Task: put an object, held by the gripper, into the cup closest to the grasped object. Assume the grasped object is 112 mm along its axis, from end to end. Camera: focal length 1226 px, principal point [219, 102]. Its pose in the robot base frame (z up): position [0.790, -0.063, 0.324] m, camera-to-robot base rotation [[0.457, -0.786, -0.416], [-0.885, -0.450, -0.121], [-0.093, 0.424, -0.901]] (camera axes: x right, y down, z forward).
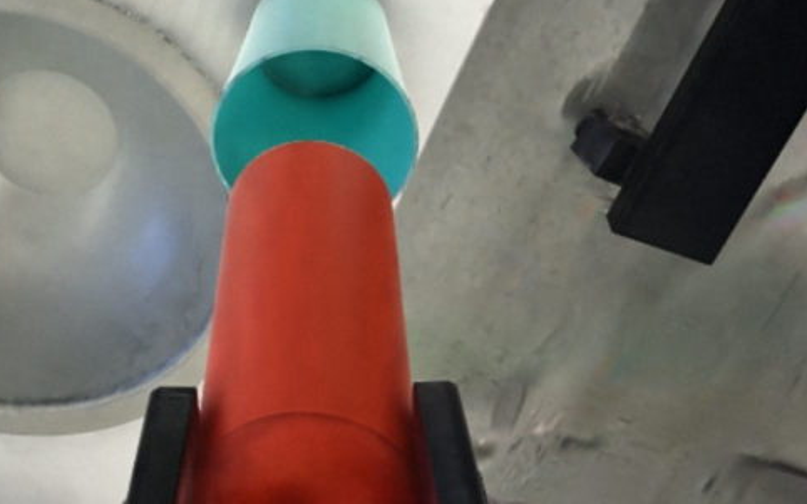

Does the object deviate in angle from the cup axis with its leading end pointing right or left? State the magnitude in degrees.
left, 1°

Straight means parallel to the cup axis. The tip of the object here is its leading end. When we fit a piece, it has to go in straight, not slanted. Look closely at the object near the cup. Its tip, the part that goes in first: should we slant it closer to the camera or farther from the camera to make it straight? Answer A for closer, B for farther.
B

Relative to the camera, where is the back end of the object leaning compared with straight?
Away from the camera

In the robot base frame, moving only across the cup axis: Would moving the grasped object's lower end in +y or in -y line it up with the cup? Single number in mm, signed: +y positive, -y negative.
-0.4

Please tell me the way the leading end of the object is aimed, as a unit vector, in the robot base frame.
[0.02, 0.03, -1.00]

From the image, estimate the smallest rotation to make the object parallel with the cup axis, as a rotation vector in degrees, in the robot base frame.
[-2, 1, 0]

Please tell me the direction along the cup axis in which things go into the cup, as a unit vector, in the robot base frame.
[0.00, 0.00, -1.00]

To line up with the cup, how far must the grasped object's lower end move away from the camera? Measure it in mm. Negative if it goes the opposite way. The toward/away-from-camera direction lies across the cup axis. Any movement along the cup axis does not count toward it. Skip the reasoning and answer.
1.1

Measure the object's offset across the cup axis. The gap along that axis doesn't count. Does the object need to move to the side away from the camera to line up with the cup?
Yes
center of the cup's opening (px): [313, 142]
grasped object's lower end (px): [310, 209]
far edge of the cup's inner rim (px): [308, 229]
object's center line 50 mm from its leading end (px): [307, 361]
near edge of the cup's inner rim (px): [318, 49]
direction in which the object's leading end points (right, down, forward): [0.07, -0.45, 0.89]
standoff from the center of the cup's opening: 32.7 mm
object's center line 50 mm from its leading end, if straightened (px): [302, 354]
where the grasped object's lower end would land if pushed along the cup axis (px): [313, 138]
